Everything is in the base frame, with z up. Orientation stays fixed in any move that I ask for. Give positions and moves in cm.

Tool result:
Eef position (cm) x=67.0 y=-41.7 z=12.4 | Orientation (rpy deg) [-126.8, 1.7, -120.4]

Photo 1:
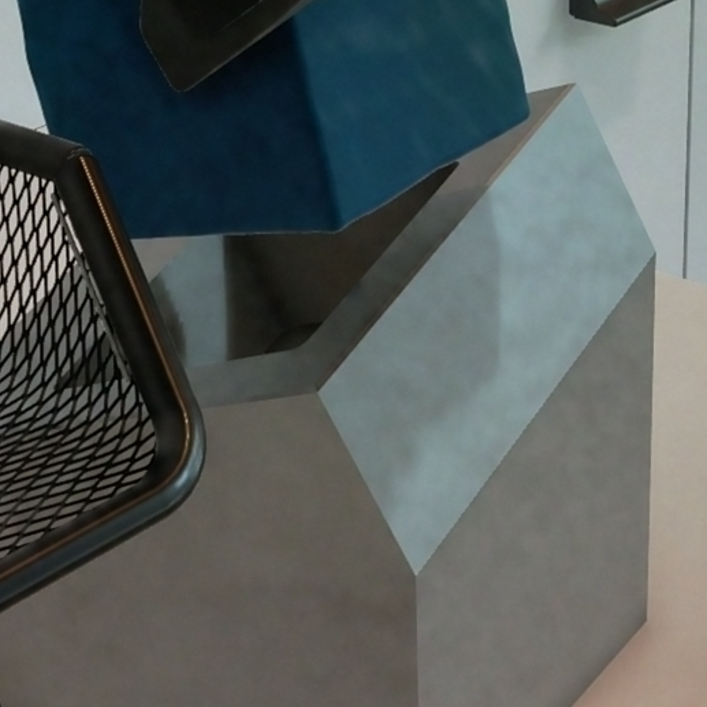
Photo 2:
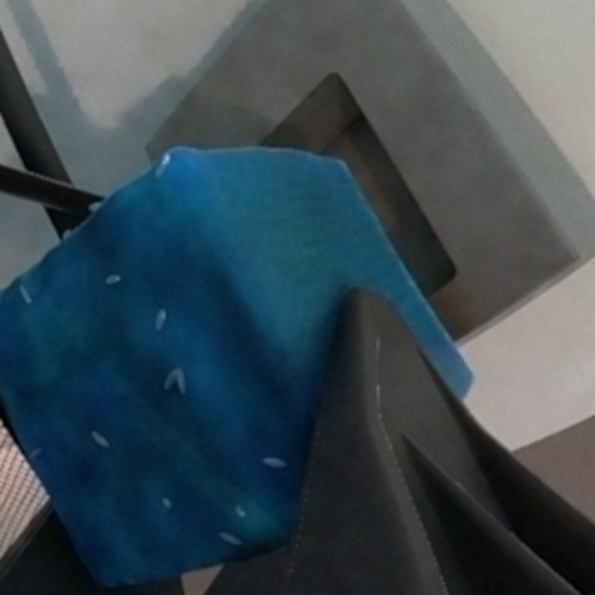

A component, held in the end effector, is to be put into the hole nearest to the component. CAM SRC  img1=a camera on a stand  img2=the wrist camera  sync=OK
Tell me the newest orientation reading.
[-126.8, 1.7, -120.4]
